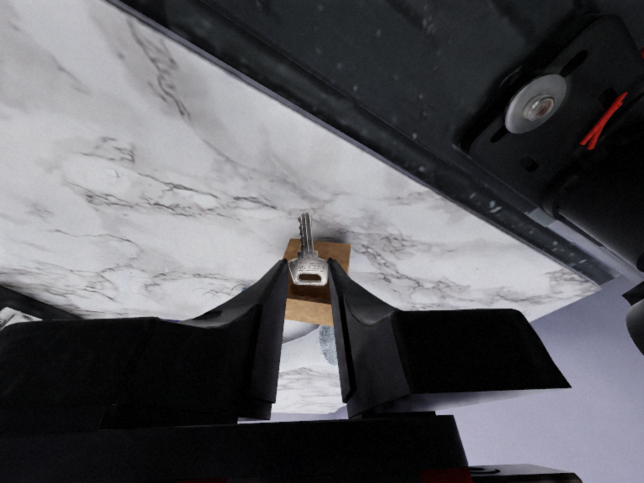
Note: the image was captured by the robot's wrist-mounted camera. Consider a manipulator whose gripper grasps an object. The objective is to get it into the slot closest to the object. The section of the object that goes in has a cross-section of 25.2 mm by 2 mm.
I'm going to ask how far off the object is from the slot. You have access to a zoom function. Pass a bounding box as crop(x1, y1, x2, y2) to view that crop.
crop(230, 190, 390, 350)
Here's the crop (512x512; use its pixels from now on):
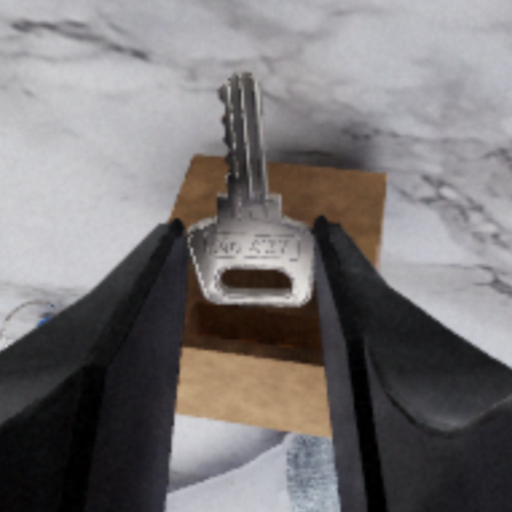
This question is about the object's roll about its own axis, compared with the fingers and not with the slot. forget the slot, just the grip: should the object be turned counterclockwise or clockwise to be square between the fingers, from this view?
counterclockwise
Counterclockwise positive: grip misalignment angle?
-7°
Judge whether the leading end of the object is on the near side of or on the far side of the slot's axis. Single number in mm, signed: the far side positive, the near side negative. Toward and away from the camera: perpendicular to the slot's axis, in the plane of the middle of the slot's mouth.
0.5
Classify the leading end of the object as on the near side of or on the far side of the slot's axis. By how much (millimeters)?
0.5 mm to the far side
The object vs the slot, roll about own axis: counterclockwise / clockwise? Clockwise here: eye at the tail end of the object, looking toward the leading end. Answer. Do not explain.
Counterclockwise
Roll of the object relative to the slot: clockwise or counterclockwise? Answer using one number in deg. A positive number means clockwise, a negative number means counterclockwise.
-5
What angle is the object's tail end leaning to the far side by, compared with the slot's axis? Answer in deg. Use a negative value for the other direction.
12
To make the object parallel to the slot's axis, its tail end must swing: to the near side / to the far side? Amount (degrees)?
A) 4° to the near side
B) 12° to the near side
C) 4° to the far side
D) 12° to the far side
B
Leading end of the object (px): (257,302)
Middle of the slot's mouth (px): (259,326)
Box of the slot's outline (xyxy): [183, 301, 335, 353]
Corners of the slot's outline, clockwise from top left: (193,301), (335,320), (330,353), (183,333)
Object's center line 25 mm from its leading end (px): (248,201)
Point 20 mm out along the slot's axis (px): (253,267)
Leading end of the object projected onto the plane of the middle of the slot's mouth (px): (259,324)
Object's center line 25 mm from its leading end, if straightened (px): (248,221)
